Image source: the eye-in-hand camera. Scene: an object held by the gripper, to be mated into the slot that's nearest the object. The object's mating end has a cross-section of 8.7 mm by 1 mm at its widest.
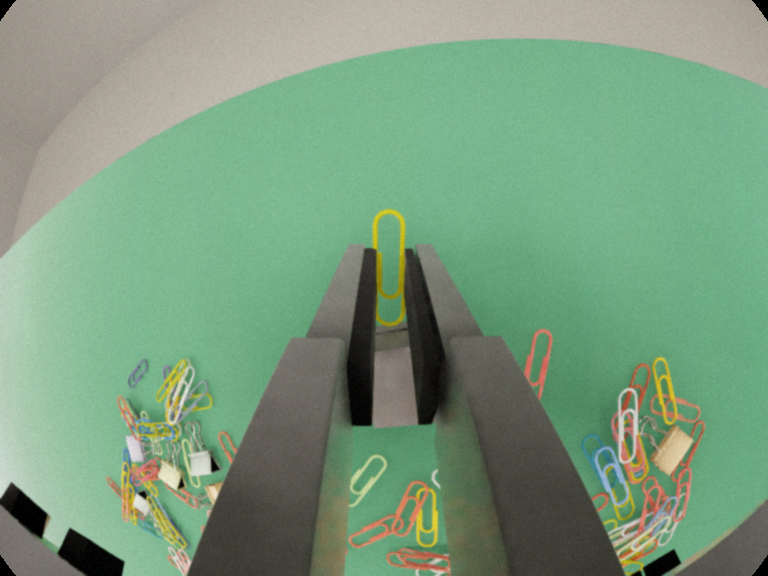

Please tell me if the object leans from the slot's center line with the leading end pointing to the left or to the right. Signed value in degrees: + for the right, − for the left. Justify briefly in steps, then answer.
Leading end at [389, 326]
30 mm back along its center line: [391, 220]
If it were straight, that would be at [360, 220]
The difference has a component of 28.7 px to the right
At about 4.12 px/mm, that's 28.7 / 4.12 = 7.0 mm
Its rear end leans asin(7.0 / 30) = 13° that way, so its leading end points to the left
Final answer: -13

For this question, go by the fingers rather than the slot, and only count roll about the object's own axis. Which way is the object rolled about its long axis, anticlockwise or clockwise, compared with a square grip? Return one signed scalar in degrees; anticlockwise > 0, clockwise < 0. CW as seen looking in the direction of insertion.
-3

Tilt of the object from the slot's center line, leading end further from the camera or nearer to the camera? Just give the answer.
further

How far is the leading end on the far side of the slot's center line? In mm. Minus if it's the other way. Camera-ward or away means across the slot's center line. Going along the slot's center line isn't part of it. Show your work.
Leading end at [389, 326], slot at [391, 331]
Gap along the axis ≈ 1.4 mm
Pushed straight in, it lands at [390, 330]
Its miss has a component of 1.0 px further from the camera
Scale that way ≈ 1.66 px/mm
Offset = 1.0 / 1.66 = 0.6 mm
Final answer: 0.6

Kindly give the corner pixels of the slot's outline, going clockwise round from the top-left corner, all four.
[375, 332], [408, 327], [407, 330], [374, 335]

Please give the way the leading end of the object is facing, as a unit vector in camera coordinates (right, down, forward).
[-0.01, 0.89, 0.46]
